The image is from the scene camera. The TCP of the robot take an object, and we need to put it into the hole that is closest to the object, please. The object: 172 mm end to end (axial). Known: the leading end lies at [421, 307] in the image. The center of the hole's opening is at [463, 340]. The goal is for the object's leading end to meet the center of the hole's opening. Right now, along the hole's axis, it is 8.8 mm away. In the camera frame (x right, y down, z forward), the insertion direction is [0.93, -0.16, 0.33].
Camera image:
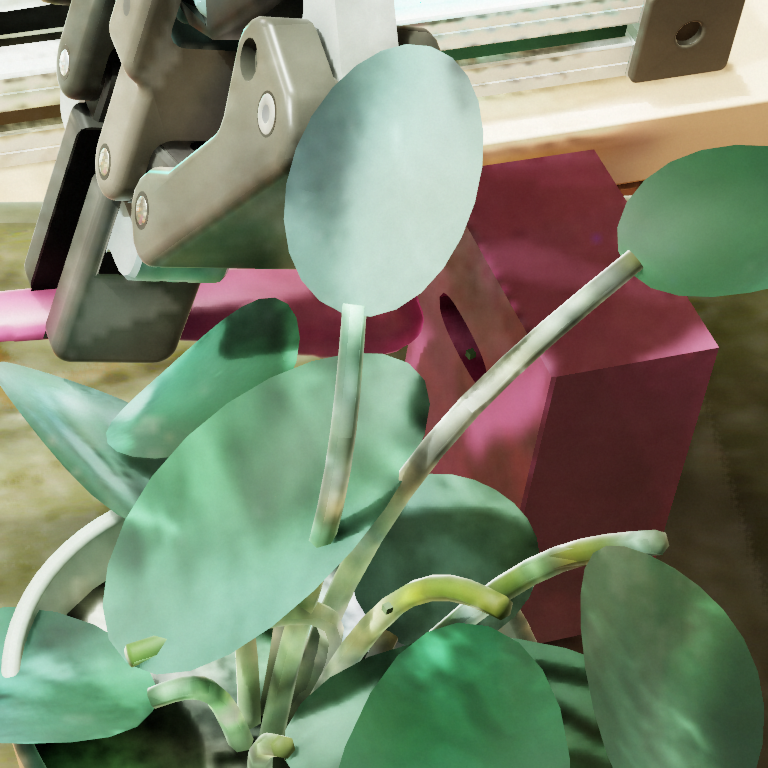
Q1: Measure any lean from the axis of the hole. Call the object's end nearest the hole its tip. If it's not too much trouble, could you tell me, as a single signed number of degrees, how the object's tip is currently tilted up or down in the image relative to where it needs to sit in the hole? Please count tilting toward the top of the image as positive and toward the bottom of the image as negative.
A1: -7.0°

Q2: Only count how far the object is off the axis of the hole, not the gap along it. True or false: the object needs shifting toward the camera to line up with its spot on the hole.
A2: False

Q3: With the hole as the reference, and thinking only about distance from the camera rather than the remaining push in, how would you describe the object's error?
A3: Closer to the camera than the target

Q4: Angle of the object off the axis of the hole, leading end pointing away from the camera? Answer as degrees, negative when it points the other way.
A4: -1.1
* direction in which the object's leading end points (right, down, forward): [0.95, -0.04, 0.31]
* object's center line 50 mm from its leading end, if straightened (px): [153, 352]
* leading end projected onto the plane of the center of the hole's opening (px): [466, 300]
